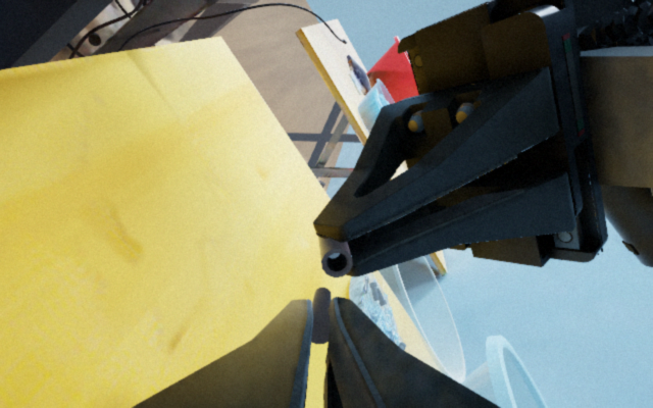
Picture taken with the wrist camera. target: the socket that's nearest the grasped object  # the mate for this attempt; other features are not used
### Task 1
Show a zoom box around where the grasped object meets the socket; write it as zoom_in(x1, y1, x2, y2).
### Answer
zoom_in(260, 240, 370, 350)
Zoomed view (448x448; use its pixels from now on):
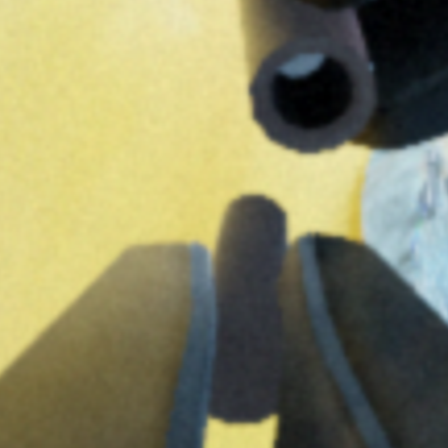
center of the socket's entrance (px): (313, 95)
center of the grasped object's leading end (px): (254, 223)
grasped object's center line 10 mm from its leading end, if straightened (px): (260, 302)
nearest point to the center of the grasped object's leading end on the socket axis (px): (314, 104)
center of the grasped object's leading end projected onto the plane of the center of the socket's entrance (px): (253, 213)
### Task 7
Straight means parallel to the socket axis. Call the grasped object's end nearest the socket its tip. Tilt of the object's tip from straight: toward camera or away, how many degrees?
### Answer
Toward, 4.7°
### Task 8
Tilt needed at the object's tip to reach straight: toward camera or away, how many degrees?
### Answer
Away, 4.7°
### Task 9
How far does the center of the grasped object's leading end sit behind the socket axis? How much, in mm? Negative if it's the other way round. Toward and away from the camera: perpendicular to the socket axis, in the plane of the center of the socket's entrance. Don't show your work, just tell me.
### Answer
8
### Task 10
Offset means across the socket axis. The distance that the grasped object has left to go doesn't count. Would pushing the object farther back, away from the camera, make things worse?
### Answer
Yes
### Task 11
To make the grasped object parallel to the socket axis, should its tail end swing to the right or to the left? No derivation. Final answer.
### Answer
right
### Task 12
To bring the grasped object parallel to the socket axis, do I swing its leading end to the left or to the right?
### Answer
left
